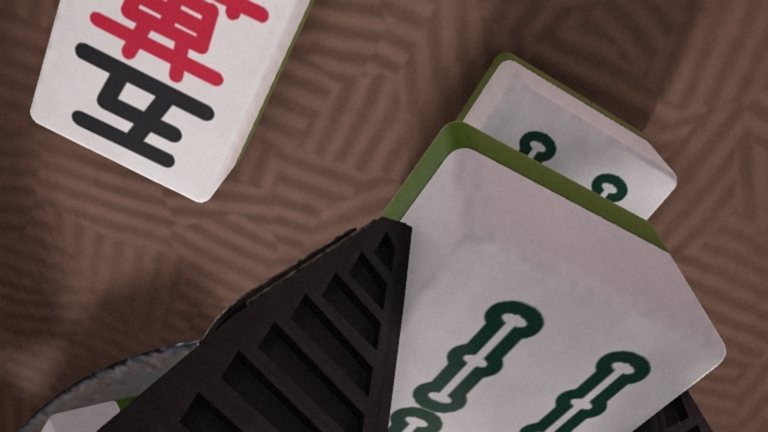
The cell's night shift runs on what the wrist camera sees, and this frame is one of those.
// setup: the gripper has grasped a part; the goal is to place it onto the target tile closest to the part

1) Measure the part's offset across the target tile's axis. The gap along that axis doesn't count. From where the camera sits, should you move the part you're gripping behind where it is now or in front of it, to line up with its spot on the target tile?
Behind
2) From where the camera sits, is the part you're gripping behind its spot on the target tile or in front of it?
In front
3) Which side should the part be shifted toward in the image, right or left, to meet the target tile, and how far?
Right, 11.2 mm
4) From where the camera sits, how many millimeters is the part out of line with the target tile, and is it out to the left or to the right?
11.2 mm, to the left
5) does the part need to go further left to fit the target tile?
no
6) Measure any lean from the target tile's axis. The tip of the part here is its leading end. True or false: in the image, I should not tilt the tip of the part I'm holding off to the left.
True
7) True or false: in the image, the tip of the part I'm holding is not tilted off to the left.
False
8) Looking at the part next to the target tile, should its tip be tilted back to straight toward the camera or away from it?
Its tip should be tilted back away from the camera.
